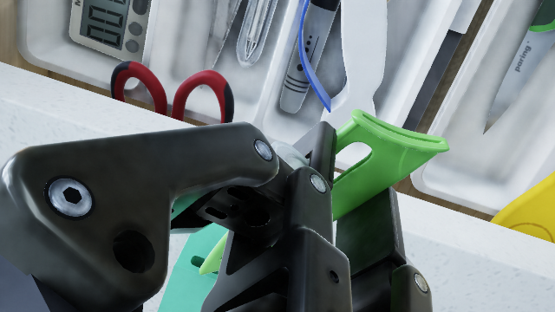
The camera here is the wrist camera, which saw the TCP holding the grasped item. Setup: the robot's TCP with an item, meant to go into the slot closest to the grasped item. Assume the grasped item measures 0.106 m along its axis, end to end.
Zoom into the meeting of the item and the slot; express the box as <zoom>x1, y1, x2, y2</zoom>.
<zoom>130, 192, 250, 312</zoom>
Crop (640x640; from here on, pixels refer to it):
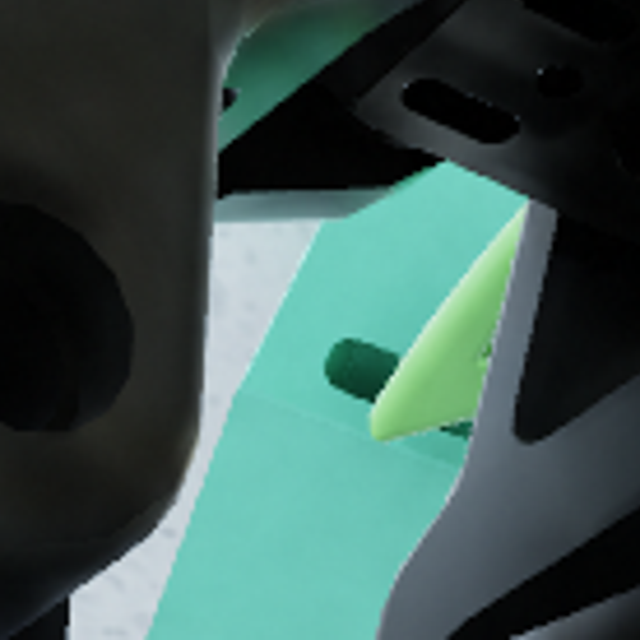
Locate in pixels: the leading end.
[382, 420]
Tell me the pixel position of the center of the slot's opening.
[418, 391]
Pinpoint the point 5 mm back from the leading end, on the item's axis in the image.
[427, 391]
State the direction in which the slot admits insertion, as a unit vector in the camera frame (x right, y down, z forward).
[-0.36, 0.82, 0.45]
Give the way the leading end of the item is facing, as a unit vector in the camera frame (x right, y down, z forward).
[-0.74, 0.53, 0.40]
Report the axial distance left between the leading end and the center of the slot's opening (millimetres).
6
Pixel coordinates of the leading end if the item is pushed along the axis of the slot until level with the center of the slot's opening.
[361, 473]
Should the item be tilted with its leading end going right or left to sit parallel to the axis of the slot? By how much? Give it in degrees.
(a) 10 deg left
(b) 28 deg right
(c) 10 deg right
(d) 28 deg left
b
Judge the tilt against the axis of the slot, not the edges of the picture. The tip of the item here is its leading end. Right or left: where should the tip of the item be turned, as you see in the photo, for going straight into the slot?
right
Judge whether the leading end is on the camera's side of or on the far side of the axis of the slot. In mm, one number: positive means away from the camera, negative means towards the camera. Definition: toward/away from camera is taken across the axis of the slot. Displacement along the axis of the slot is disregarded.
-10
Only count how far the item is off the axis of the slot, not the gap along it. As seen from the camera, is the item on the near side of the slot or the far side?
near
